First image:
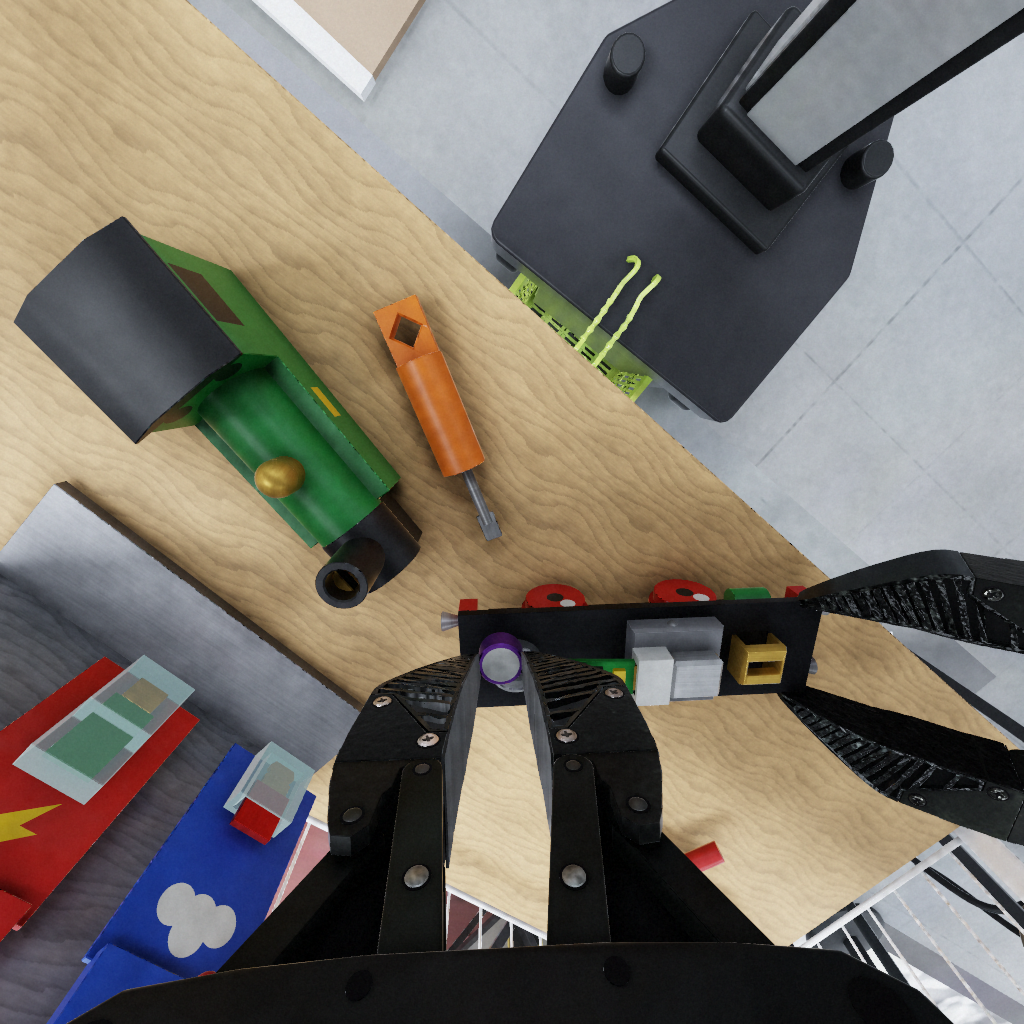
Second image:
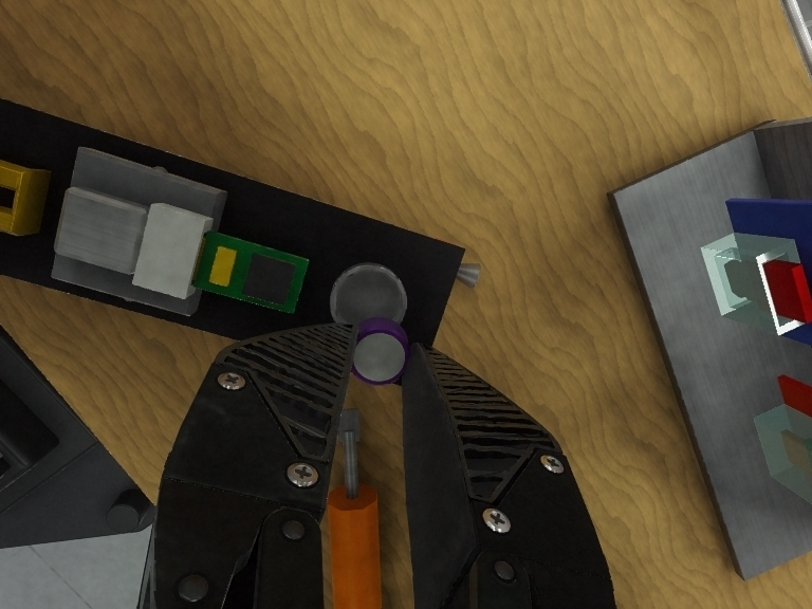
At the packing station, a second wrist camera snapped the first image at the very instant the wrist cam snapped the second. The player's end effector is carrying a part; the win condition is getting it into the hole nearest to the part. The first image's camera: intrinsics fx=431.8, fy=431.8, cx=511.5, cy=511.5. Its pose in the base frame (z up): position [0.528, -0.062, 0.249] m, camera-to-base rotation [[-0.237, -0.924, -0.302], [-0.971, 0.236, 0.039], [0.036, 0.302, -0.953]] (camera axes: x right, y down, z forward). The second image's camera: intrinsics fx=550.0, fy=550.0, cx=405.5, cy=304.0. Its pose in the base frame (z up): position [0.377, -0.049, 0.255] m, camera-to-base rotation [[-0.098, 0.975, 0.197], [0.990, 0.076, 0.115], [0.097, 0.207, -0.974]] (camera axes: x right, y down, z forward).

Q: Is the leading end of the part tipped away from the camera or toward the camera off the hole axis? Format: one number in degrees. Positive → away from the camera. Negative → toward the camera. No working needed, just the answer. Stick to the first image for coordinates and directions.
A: +5

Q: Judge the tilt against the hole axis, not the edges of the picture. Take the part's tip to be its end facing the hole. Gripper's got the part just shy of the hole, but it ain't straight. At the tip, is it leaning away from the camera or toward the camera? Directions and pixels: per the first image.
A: Away

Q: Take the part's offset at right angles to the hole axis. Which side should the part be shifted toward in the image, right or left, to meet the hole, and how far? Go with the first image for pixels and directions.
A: Right, 6 mm

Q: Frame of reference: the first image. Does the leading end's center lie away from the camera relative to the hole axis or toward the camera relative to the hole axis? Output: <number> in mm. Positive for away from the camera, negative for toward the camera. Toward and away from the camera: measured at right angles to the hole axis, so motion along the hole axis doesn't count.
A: -11
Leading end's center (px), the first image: (500, 651)
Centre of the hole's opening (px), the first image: (516, 670)
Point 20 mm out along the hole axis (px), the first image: (518, 704)
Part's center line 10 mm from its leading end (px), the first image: (500, 665)
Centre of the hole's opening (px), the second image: (368, 303)
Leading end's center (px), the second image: (378, 344)
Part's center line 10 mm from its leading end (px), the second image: (379, 357)
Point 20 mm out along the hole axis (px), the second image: (371, 319)
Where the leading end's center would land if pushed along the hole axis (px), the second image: (377, 343)
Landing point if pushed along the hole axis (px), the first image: (500, 648)

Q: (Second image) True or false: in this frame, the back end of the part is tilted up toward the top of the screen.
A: False

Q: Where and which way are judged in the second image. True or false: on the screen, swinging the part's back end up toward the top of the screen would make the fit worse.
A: False
